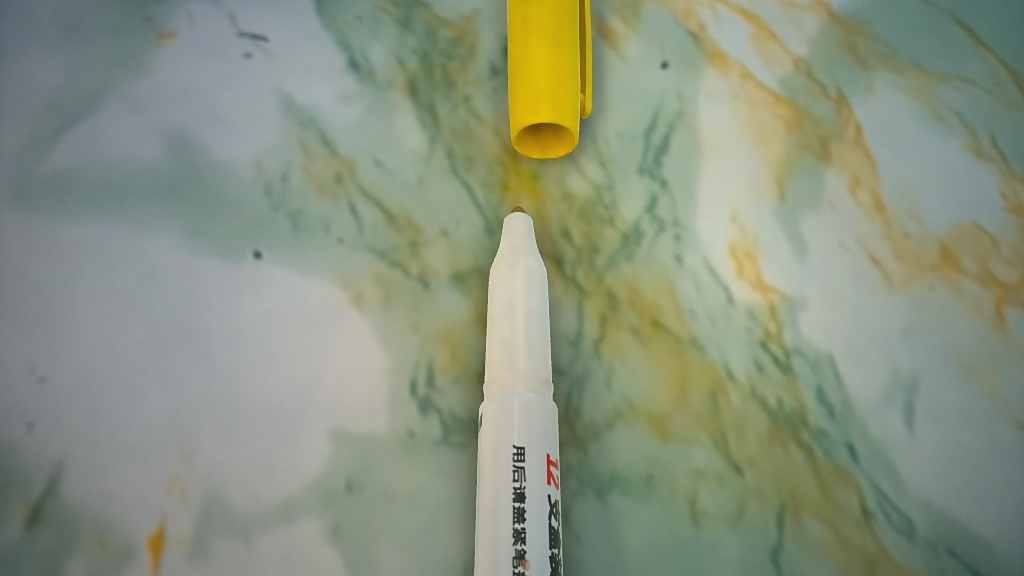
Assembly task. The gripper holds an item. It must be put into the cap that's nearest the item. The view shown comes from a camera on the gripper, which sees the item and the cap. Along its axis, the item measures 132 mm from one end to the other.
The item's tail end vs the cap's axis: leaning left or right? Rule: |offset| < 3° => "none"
none
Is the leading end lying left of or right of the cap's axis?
Left
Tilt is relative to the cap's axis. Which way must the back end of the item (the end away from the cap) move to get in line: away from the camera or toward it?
Away from the camera
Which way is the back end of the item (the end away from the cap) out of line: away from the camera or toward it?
Toward it
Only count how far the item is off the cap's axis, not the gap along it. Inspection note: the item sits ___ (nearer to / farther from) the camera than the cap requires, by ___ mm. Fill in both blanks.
Nearer to, 3.7 mm
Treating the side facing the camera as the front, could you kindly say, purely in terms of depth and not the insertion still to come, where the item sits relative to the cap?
In front of it
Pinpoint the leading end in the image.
(518, 207)
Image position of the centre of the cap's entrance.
(544, 141)
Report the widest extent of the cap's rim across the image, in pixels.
60 px
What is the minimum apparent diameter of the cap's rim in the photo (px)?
35 px
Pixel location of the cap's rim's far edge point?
(544, 158)
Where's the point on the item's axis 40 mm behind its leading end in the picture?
(518, 462)
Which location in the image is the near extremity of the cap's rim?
(545, 123)
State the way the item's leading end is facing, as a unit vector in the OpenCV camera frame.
[0.00, -0.83, 0.55]
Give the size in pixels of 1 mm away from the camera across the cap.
3.7
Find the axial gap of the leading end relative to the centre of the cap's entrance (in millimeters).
14.2 mm
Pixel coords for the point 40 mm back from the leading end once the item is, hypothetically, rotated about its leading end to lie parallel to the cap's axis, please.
(518, 476)
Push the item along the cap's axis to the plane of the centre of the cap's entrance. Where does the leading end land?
(518, 127)
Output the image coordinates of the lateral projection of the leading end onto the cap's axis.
(546, 219)
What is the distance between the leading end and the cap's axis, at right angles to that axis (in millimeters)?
5.6 mm
